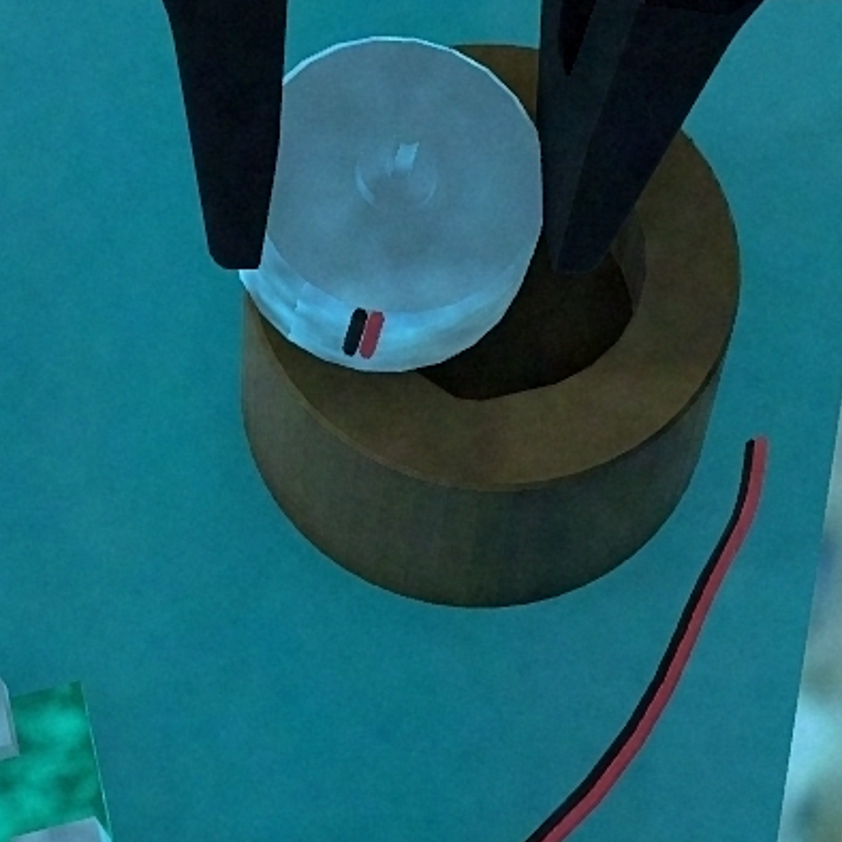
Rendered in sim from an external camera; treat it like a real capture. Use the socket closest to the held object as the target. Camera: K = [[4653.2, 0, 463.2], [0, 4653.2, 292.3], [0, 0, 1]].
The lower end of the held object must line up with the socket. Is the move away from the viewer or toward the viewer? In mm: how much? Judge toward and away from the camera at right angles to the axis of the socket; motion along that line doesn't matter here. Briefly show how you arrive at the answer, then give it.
Leading end at [380, 228], socket at [494, 259]
Gap along the axis ≈ 6.2 mm
Pushed straight in, it lands at [377, 263]
Its miss has a component of 17.7 px toward the viewer
Scale that way ≈ 11.15 px/mm
Offset = 17.7 / 11.15 = 1.6 mm
So: away, 1.6 mm

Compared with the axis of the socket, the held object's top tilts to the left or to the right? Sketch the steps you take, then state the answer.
Leading end at [380, 228]
20 mm back along its center line: [407, 137]
If it were straight, that would be at [391, 112]
The difference has a component of 18.3 px to the right
At about 13.26 px/mm, that's 18.3 / 13.26 = 1.4 mm
Its top leans asin(1.4 / 20) = 4° that way, so its leading end points to the left
So: right

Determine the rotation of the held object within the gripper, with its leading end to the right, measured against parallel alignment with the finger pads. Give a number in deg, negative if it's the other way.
1

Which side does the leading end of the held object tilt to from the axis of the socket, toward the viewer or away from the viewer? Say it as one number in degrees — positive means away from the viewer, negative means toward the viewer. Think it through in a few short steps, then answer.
If it were straight, the held object would be seen about 26° from end-on
It's seen about 21° from end-on
Its top leans 26 - 21 = 5° toward the viewer, so its leading end points away from the viewer
So: 5

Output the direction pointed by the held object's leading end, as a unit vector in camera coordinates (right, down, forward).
[-0.12, 0.33, 0.94]

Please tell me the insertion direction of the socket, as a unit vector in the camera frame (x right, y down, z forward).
[-0.06, 0.43, 0.90]
